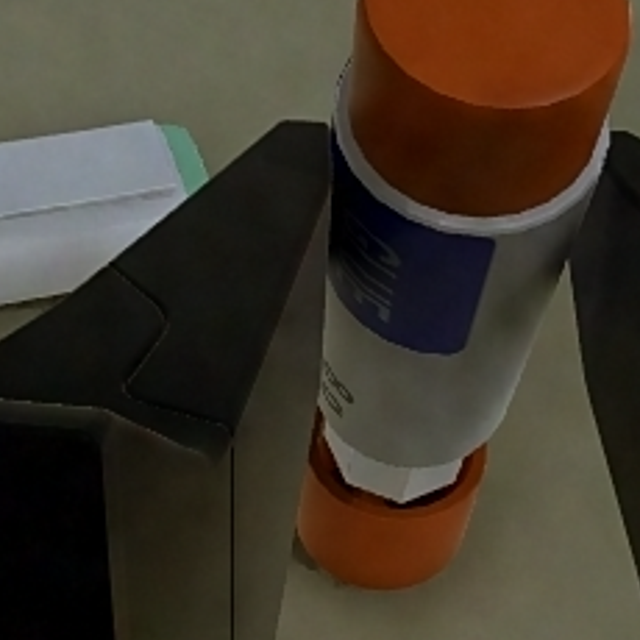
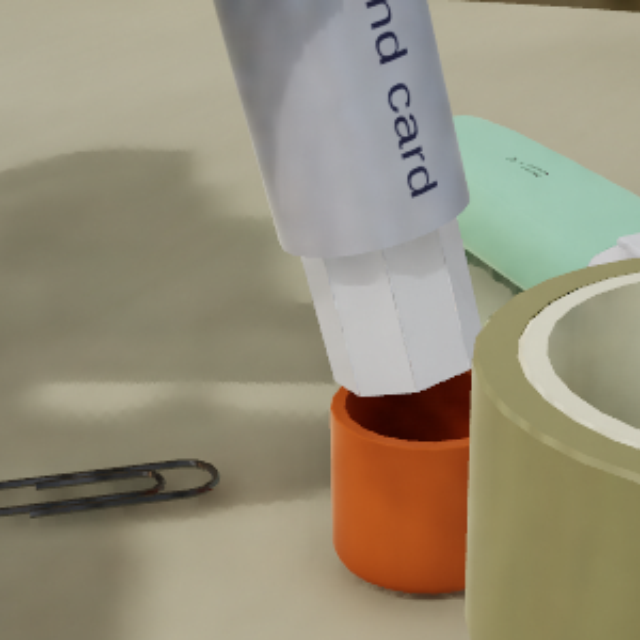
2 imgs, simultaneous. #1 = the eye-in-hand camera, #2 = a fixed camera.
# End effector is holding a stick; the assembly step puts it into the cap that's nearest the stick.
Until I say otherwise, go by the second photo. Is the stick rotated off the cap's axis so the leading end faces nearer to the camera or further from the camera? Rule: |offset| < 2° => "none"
none
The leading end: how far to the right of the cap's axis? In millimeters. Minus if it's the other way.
-1.9
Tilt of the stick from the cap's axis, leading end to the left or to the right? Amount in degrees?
right, 13°
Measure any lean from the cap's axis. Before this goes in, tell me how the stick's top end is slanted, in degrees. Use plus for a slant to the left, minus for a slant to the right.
+13°
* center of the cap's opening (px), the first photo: (396, 444)
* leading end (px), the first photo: (398, 433)
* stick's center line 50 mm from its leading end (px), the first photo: (450, 214)
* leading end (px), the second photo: (409, 361)
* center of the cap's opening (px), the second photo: (426, 403)
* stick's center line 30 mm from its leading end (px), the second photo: (343, 96)
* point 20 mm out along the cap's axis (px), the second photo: (429, 232)
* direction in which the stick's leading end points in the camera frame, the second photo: [0.24, 0.87, 0.44]
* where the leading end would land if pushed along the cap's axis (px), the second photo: (409, 402)
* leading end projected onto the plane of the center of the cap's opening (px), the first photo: (393, 457)
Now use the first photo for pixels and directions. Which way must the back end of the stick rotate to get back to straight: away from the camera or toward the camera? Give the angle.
Away from the camera, 13°
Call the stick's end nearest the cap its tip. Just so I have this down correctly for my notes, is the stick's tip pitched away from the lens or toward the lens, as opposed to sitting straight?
Away
